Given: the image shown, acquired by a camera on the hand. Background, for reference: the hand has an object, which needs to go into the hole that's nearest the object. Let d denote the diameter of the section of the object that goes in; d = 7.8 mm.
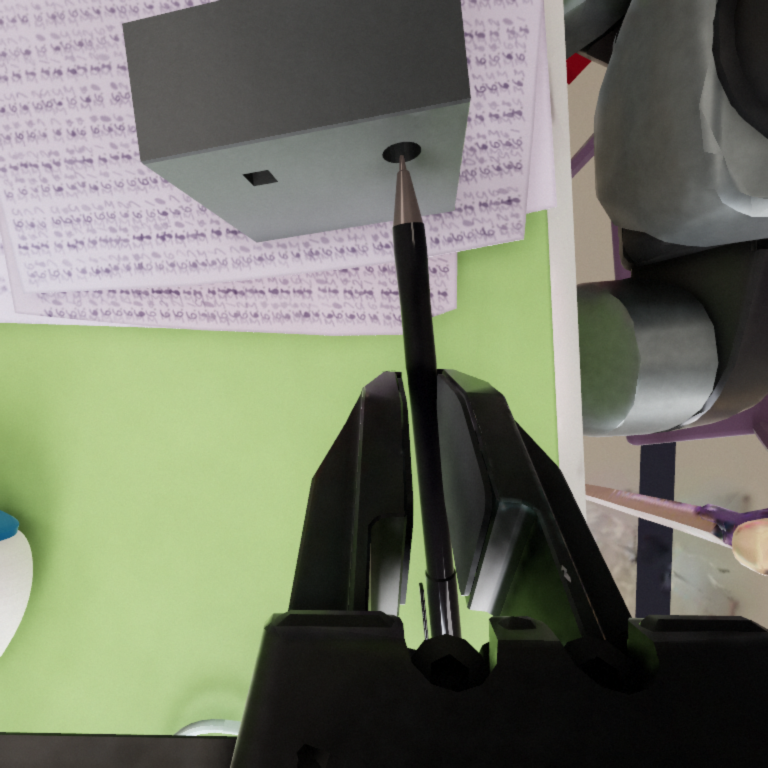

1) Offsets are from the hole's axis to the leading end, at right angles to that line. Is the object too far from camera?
No
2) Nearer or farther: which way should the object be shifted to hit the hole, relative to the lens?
Farther
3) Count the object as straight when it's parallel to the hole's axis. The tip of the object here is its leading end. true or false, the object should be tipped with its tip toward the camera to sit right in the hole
false
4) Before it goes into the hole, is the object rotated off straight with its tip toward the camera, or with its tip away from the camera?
It's rotated with its tip toward the camera.
